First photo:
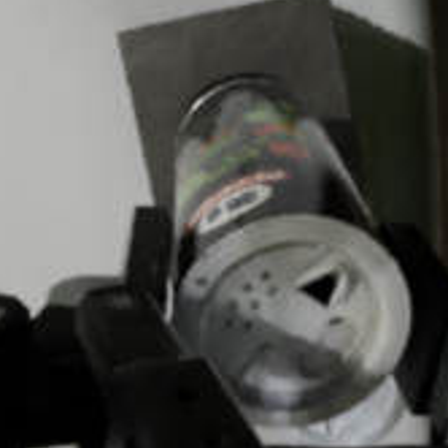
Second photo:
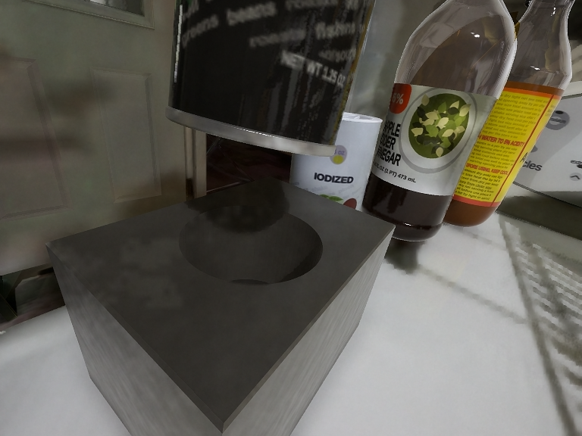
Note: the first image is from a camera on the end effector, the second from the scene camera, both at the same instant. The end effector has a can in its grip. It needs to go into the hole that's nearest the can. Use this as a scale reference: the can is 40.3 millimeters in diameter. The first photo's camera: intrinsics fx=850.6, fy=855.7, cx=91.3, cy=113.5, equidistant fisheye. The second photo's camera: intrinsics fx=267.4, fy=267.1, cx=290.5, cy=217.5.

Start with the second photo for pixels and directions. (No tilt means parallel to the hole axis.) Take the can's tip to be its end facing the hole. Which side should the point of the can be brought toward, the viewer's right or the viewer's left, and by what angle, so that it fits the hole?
The viewer's right, 5.6°
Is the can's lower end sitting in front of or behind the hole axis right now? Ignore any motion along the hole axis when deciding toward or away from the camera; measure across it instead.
in front
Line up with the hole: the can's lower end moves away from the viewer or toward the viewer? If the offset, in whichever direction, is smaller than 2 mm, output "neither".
away
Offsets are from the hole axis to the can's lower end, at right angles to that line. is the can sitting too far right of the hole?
no
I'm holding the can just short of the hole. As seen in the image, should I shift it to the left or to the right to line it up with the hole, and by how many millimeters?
To the right, 2.3 mm
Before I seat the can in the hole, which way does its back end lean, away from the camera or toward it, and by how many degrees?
Away from the camera, by 6.8 degrees.
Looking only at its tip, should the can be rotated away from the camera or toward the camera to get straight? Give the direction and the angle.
Away from the camera, 6.8°
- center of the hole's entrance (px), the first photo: [247, 146]
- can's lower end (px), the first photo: [251, 152]
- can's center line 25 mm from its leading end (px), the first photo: [259, 186]
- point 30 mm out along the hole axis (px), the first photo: [252, 164]
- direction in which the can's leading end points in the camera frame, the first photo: [0.10, -0.27, 0.96]
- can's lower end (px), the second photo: [254, 135]
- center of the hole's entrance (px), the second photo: [254, 236]
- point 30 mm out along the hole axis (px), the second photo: [263, 138]
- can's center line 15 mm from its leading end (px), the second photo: [266, 69]
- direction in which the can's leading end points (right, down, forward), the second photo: [-0.23, 0.91, 0.34]
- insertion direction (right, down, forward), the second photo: [-0.14, 0.88, 0.46]
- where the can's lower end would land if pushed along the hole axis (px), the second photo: [246, 240]
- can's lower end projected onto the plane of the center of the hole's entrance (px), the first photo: [246, 135]
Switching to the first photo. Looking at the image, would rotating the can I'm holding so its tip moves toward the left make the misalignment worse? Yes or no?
Yes
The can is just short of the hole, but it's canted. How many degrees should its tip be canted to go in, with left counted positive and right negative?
-2.1°
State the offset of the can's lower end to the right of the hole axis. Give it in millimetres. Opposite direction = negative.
-0.6
